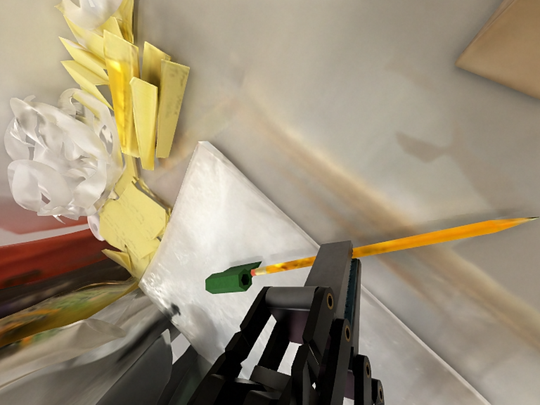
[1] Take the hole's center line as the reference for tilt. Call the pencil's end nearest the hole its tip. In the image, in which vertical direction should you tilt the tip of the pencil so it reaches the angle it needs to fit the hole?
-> Up
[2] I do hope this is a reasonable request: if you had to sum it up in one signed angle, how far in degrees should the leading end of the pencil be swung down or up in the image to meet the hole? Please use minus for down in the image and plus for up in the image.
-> +2°
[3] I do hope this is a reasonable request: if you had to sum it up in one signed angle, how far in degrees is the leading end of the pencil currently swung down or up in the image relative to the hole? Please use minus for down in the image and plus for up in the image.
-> -2°
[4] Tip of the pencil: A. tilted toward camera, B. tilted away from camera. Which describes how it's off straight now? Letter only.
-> A
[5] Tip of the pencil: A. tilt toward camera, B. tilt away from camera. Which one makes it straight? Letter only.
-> B
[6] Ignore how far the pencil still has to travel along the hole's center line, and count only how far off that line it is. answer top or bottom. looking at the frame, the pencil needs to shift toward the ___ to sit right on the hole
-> bottom
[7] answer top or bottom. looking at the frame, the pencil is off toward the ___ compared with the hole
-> top
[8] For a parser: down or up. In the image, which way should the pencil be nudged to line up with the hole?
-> down
